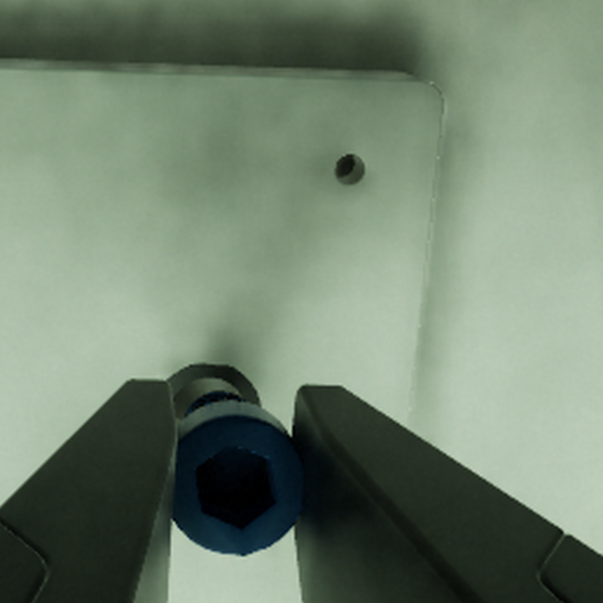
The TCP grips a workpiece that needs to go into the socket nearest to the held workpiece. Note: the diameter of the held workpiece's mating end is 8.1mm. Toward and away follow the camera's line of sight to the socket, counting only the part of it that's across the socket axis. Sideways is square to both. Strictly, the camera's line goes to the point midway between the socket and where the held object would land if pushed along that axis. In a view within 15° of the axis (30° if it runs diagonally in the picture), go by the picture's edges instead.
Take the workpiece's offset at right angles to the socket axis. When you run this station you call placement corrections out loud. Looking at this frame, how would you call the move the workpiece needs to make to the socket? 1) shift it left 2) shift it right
1
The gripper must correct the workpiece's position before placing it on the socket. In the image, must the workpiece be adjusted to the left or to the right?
To the left
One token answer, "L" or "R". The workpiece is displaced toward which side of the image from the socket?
R
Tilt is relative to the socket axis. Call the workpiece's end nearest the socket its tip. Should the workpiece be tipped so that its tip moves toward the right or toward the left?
Its tip should move toward the left.
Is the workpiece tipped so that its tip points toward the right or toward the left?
Its tip points toward the right.
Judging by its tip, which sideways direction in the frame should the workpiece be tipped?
Left
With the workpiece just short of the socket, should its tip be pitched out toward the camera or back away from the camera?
Out toward the camera
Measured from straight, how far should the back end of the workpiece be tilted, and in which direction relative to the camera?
14°, away from the camera
